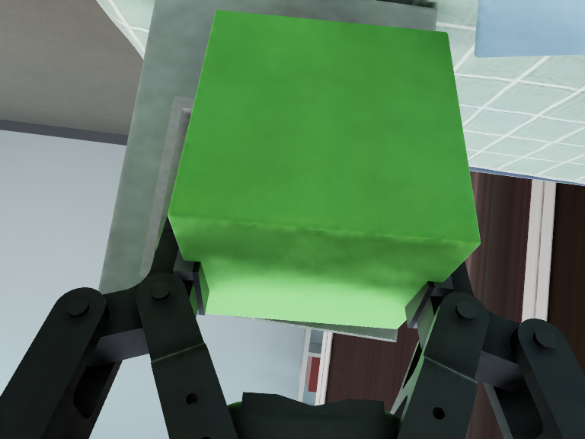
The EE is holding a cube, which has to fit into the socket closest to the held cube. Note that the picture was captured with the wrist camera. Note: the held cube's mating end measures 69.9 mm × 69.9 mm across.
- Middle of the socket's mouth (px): (247, 197)
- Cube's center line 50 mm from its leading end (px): (320, 160)
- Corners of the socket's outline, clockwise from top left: (181, 107), (340, 130), (316, 292), (151, 266)
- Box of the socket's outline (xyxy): [151, 107, 340, 292]
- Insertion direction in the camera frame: [0.01, 0.11, 0.99]
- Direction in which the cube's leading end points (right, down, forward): [-0.06, 0.47, 0.88]
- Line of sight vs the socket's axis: 11 deg
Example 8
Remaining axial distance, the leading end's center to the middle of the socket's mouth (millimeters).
Unclear when looking along the axis: roughly 13 to 34 mm. A look from the side would help.
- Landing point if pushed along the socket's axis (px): (305, 237)
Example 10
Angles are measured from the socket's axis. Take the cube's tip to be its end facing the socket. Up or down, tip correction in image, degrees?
Up 22°
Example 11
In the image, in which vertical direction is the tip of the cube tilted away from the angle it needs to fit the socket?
Down
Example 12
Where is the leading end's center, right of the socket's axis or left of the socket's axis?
Right
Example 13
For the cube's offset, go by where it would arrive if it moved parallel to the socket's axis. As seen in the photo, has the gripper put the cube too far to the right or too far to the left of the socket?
It has put it too far to the right.
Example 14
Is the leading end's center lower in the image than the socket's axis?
Yes
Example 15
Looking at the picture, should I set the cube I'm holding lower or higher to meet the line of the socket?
higher
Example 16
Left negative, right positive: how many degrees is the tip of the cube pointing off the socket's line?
-4°
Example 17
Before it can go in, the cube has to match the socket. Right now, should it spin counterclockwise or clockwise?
clockwise
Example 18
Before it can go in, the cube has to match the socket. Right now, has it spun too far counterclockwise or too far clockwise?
counterclockwise
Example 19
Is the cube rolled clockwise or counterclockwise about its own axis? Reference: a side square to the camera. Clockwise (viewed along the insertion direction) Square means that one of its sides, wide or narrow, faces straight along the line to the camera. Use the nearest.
Counterclockwise
